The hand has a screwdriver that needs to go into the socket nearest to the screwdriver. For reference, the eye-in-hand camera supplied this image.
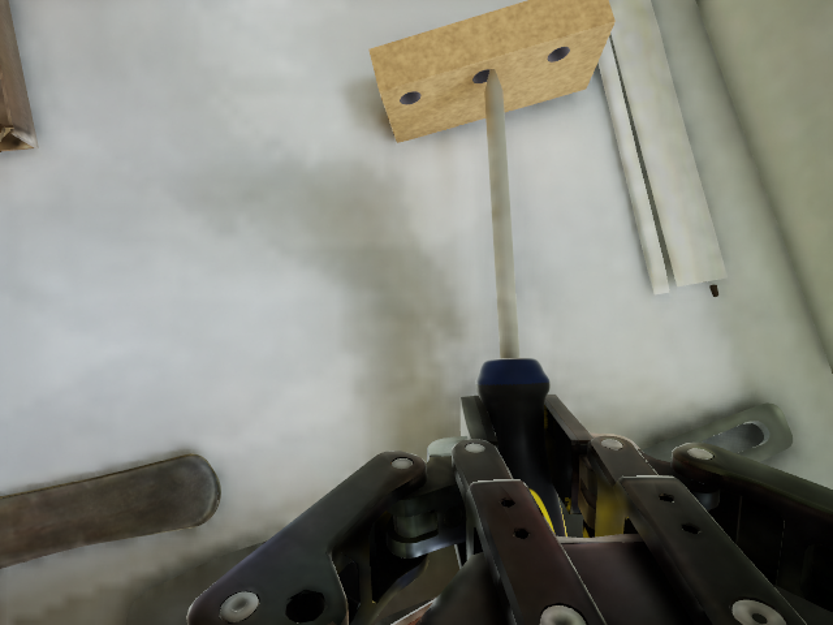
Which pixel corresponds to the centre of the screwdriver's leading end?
(492, 70)

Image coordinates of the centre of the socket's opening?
(483, 76)

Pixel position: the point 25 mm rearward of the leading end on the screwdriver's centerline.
(496, 138)

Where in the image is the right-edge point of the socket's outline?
(493, 72)

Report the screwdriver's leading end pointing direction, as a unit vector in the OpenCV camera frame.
[-0.05, -0.99, 0.11]

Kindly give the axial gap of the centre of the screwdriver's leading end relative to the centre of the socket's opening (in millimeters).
1.6

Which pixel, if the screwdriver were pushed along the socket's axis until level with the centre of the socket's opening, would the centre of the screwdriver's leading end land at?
(491, 66)

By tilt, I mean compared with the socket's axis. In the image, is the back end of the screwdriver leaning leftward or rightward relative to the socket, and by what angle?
Leftward, 11°

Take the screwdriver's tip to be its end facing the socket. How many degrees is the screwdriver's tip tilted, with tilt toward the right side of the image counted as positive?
11°

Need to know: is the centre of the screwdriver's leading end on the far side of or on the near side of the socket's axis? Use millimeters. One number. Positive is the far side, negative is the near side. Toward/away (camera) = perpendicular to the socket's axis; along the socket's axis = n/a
-4.3

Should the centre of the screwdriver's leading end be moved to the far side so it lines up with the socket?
Yes
